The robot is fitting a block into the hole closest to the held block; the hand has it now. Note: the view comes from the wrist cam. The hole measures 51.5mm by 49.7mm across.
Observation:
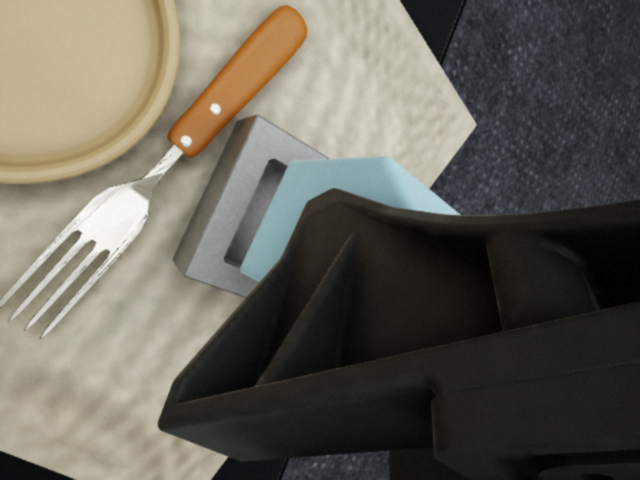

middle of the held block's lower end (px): (308, 238)
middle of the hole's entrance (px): (292, 230)
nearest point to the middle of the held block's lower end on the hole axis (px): (315, 239)
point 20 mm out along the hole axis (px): (310, 237)
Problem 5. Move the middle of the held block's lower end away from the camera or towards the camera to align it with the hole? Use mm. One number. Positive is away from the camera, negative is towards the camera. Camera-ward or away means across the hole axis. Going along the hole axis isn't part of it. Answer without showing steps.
3.2
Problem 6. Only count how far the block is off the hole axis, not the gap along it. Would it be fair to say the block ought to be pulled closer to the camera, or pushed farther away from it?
pushed
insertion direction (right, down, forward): [-0.45, -0.17, 0.87]
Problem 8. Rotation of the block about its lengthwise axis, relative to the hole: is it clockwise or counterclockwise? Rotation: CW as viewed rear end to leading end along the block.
clockwise
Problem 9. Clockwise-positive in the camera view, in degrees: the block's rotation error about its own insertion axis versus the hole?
2°
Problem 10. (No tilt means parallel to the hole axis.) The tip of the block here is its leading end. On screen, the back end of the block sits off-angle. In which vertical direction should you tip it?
Down
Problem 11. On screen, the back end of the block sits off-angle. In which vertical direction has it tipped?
Up
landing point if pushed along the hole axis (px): (286, 229)
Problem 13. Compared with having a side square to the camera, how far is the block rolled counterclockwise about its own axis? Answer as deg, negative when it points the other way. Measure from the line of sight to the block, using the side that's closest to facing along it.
-12
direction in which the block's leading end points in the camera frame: [-0.56, -0.14, 0.82]
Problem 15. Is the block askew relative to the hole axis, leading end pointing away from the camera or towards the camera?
towards
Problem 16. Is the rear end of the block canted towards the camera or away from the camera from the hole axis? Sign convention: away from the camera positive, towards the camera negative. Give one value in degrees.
6
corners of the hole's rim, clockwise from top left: (270, 156), (354, 203), (311, 296), (221, 261)
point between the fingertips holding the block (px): (365, 238)
